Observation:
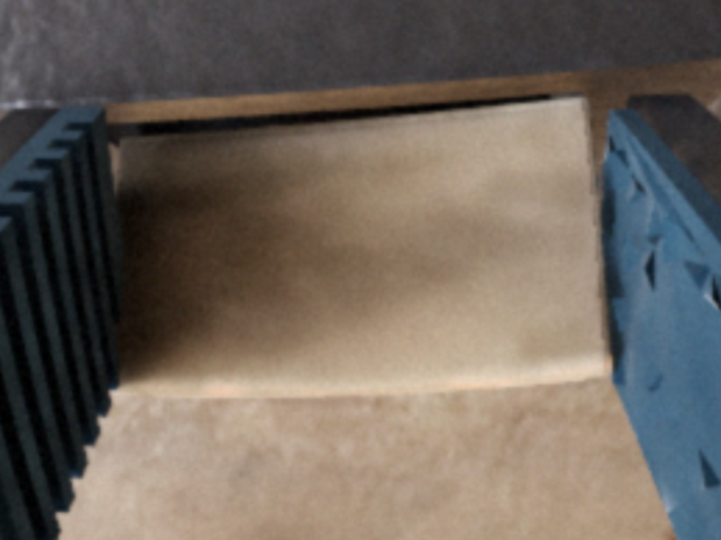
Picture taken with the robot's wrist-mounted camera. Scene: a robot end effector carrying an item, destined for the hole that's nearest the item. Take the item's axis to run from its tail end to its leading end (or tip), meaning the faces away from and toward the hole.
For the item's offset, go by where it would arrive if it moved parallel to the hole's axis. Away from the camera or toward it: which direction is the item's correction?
Away from the camera.
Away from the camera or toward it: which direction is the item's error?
Toward the camera.
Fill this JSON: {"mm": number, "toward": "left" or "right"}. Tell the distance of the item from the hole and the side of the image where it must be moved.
{"mm": 1.7, "toward": "left"}
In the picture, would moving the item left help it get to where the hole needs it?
Yes
